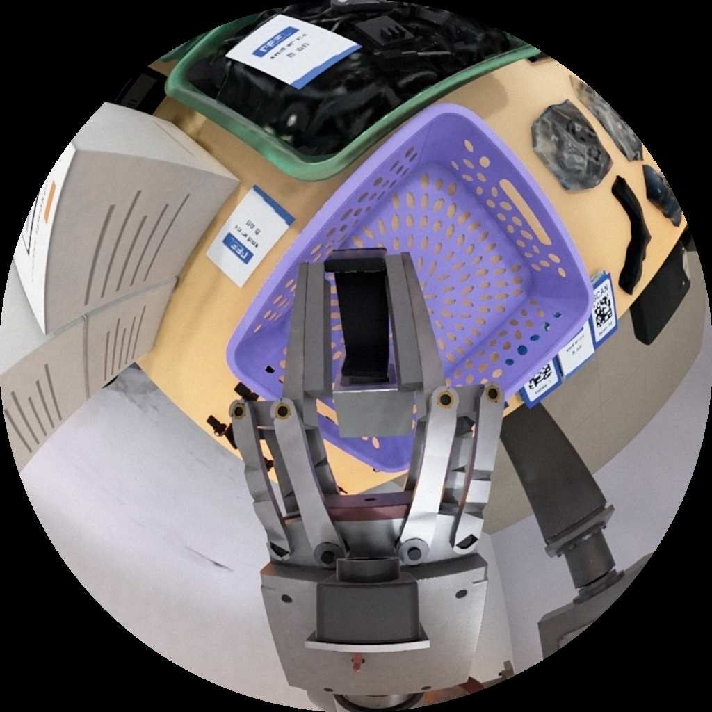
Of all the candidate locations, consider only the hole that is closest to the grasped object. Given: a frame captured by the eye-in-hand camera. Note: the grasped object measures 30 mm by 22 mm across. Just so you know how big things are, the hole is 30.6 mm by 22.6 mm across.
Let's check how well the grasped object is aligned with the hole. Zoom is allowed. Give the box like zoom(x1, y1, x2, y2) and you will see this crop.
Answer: zoom(210, 210, 430, 430)
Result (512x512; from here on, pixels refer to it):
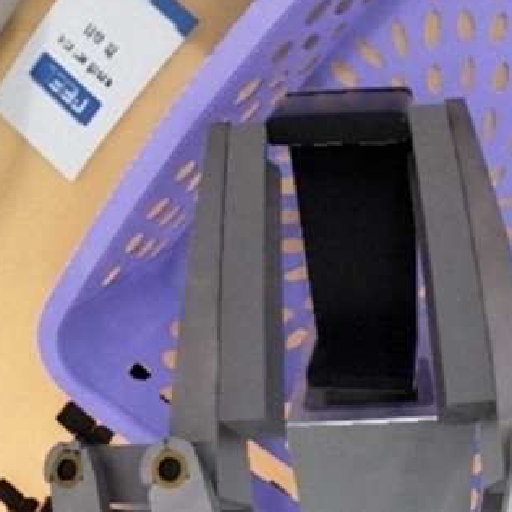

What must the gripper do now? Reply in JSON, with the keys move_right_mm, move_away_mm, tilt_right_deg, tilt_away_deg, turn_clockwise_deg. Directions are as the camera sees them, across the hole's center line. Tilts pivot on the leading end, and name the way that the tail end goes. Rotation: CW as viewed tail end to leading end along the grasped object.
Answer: {"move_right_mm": 0.7, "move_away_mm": 4.7, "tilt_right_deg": 0, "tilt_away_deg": 12, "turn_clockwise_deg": -7}

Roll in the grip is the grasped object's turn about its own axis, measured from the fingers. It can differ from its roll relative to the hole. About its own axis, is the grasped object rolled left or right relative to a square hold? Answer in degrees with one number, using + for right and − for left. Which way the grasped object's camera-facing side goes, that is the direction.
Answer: -8.8

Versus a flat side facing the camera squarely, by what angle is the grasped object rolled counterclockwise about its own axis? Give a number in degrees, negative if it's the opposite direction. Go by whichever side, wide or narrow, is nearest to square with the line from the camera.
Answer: -10.3
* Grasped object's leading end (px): (364, 366)
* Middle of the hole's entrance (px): (368, 382)
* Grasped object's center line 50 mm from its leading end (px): (350, 206)
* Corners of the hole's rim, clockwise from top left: (320, 366), (417, 361), (422, 401), (314, 406)
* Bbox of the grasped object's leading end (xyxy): [306, 340, 419, 396]
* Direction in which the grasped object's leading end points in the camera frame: [0.09, 0.77, 0.63]
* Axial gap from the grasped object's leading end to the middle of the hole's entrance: 8.3 mm
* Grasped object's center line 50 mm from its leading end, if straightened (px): (350, 192)
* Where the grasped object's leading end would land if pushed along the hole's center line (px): (366, 391)
